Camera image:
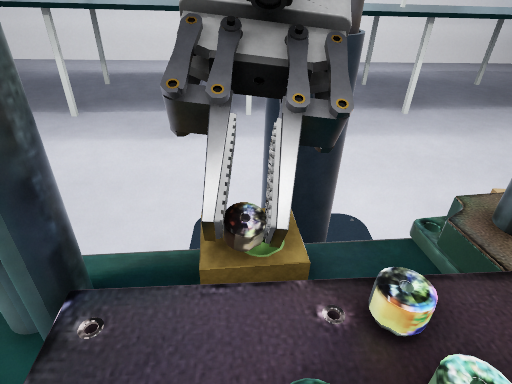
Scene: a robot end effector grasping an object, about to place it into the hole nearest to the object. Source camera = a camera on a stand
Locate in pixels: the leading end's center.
(242, 239)
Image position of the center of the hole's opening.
(260, 239)
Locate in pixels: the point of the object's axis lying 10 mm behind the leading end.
(244, 226)
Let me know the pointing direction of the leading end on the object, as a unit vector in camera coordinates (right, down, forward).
[-0.10, 0.66, 0.74]
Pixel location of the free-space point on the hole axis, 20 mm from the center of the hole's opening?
(262, 205)
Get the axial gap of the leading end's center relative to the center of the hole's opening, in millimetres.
4.0
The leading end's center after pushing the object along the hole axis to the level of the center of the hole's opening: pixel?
(242, 245)
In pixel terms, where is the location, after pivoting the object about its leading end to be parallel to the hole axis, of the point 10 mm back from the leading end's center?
(242, 222)
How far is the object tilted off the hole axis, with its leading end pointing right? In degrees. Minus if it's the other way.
-4
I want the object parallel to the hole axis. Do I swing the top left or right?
left
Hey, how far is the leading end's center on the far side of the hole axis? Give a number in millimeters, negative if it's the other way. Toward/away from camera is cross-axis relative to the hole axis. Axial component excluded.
-4.5
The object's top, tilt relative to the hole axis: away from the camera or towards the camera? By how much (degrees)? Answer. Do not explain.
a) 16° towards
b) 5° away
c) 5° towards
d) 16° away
a
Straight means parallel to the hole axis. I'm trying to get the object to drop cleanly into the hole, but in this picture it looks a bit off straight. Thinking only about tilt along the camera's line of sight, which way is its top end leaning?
Toward the camera
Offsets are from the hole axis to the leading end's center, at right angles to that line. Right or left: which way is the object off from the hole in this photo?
It's off to the left.
